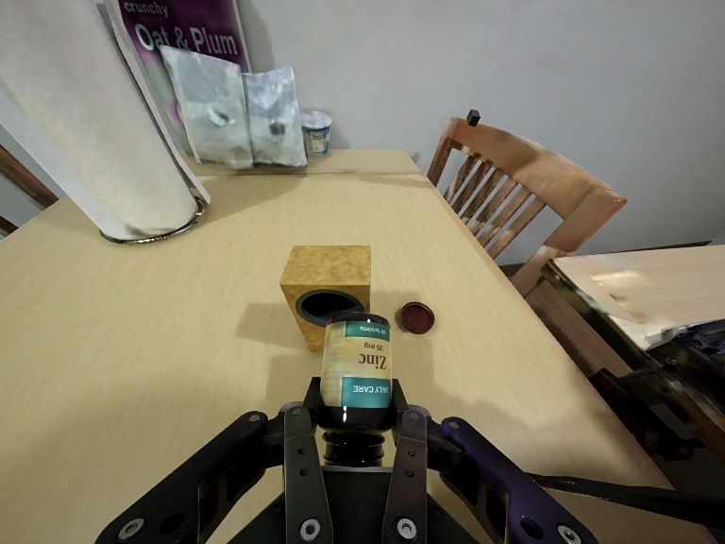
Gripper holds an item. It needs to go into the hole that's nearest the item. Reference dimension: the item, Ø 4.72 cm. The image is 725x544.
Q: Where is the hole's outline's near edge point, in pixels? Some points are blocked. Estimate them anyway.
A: [330, 293]

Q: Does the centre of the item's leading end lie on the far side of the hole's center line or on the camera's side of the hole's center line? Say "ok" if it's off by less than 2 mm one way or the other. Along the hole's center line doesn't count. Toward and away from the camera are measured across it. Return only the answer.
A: Camera's side

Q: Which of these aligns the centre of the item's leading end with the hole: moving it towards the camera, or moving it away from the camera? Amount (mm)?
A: 13.1 mm away

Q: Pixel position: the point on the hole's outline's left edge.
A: [301, 308]

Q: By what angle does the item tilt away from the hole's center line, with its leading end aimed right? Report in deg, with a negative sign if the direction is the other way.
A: -2

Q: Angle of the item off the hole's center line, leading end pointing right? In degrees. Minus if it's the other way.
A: -2

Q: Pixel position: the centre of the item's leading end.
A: [358, 320]

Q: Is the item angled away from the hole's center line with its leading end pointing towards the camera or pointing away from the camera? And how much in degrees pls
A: 15 degrees towards

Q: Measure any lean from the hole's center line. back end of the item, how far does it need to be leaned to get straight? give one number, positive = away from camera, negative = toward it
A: -15°

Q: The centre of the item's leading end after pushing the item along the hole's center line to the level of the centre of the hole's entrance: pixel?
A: [359, 304]

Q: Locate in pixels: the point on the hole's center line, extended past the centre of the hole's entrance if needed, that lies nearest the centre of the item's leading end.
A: [327, 326]

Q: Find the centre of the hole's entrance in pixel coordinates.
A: [330, 310]

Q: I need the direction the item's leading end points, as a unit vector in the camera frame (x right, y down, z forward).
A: [0.03, -0.88, 0.47]

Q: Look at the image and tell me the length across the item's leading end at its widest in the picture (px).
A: 61

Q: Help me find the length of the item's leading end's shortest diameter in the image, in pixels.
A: 17
